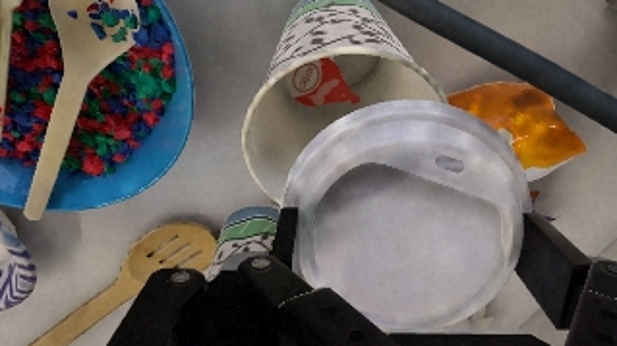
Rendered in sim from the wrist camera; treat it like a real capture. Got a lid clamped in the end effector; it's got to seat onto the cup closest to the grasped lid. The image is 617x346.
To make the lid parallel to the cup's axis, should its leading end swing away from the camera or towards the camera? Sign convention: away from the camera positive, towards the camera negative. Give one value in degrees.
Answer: -18
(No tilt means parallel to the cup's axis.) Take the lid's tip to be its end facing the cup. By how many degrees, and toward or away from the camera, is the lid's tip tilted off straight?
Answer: 18 degrees, away from the camera.
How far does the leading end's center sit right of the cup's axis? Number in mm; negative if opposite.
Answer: +15.8
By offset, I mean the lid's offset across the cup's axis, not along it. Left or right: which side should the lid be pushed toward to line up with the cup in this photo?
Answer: left
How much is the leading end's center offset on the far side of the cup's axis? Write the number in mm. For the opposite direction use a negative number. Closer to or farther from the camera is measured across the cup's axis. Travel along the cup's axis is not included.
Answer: +8.9
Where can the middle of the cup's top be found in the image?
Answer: (348,148)
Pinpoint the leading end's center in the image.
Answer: (403,223)
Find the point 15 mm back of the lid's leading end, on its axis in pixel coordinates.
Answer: (407,243)
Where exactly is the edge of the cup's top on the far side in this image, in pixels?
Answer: (364,221)
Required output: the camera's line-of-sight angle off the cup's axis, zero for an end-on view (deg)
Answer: 36 deg
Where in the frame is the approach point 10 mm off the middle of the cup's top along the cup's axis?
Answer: (350,163)
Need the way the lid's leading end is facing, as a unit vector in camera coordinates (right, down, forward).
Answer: [0.03, -0.42, 0.91]
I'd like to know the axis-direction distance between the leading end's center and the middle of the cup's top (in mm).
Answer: 40.0 mm
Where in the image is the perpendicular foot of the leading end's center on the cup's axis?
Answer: (357,214)
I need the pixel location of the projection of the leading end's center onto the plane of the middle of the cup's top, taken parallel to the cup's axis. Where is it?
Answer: (388,157)
